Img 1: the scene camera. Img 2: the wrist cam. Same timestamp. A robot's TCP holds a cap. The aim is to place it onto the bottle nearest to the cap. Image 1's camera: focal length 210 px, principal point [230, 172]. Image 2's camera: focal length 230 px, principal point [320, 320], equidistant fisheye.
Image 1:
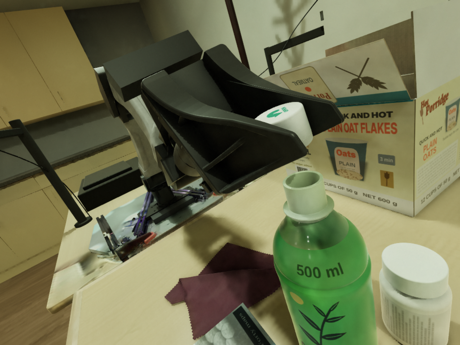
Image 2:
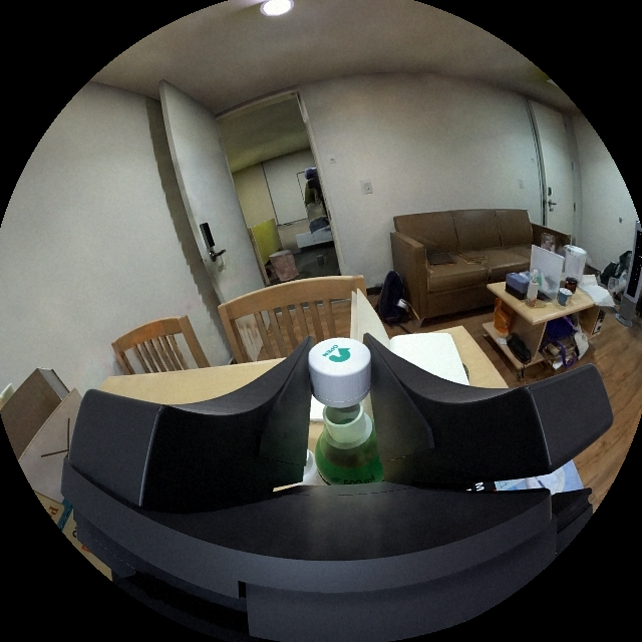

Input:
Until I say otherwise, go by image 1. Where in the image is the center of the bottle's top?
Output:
[302, 179]
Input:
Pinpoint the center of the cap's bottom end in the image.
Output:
[286, 144]
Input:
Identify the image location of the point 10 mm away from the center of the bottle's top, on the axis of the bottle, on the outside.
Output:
[299, 165]
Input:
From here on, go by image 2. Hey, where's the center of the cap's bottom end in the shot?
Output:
[340, 385]
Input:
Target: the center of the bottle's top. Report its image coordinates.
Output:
[342, 410]
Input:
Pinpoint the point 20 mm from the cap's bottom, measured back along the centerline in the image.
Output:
[339, 354]
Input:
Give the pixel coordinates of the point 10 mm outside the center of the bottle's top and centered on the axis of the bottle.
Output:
[339, 399]
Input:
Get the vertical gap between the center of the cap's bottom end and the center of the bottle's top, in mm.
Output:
25 mm
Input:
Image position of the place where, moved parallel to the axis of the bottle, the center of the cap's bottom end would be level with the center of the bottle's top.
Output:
[347, 413]
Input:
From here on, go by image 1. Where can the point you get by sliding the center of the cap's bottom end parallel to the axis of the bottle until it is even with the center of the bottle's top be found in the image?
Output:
[294, 180]
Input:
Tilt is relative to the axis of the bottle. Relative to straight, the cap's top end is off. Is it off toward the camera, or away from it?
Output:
toward
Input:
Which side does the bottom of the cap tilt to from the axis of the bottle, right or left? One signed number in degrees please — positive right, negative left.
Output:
5
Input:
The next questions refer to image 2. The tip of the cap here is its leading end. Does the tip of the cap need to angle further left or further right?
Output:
Further right
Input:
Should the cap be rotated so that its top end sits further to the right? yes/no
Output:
no
